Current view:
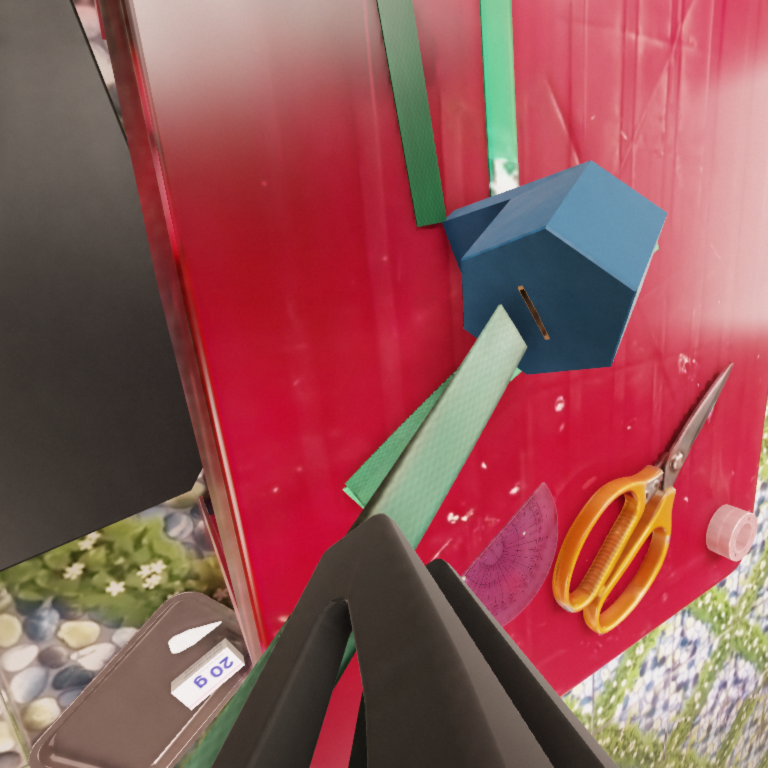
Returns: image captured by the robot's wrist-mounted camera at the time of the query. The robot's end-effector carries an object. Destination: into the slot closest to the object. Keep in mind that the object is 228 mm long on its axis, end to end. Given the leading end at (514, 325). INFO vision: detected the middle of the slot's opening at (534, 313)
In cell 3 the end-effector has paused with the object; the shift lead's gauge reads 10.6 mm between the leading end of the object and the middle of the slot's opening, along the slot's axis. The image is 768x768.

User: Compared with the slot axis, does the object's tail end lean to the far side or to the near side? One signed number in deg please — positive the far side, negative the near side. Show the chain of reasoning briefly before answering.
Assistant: Leading end at (514, 325)
50 mm back along its center line: (426, 464)
If it were straight, that would be at (428, 466)
The difference has a component of 0.0 px to the near side
At about 1.88 px/mm, that's 0.0 / 1.88 = 0.0 mm
Its tail end leans asin(0.0 / 50) = 0° that way
So: 0

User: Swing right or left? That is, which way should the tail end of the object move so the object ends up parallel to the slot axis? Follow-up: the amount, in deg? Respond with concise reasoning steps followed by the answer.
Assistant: Leading end at (514, 325)
50 mm back along its center line: (426, 464)
If it were straight, that would be at (428, 466)
The difference has a component of 3.0 px left
At about 4.68 px/mm, that's 3.0 / 4.68 = 0.6 mm
Its tail end leans asin(0.6 / 50) = 1° that way, so its leading end points right
So: right, 1°

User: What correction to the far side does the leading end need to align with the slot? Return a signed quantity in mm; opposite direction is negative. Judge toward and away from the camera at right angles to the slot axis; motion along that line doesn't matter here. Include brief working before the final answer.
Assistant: Leading end at (514, 325), slot at (534, 313)
Gap along the axis ≈ 10.6 mm
Pushed straight in, it lands at (528, 303)
Its miss has a component of 6.4 px to the near side
Scale that way ≈ 2.73 px/mm
Offset = 6.4 / 2.73 = 2.3 mm
So: 2.3

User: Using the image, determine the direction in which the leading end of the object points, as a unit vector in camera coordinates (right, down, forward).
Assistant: [0.55, -0.68, 0.49]
